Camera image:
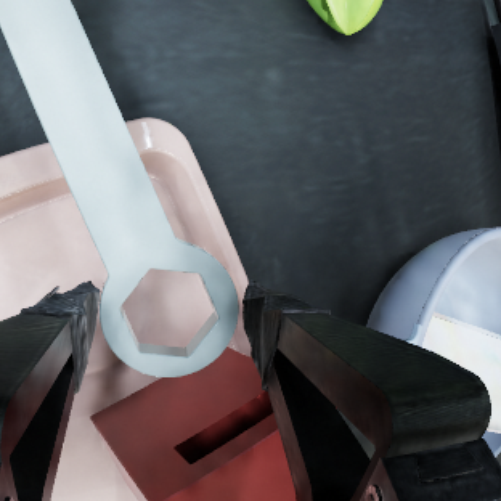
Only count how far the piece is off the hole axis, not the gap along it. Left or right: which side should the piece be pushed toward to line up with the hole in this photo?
right

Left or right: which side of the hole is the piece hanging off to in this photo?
left

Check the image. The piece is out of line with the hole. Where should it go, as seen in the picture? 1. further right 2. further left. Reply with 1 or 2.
1

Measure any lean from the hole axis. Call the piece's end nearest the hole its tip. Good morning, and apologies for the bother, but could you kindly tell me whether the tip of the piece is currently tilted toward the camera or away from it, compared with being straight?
Toward

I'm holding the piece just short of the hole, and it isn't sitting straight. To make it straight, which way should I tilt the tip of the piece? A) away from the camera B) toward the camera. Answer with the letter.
A

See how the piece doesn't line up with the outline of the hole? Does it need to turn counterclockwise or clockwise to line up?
counterclockwise

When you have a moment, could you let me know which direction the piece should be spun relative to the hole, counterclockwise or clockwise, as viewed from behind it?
Counterclockwise

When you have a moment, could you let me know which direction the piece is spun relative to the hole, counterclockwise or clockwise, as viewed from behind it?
Clockwise
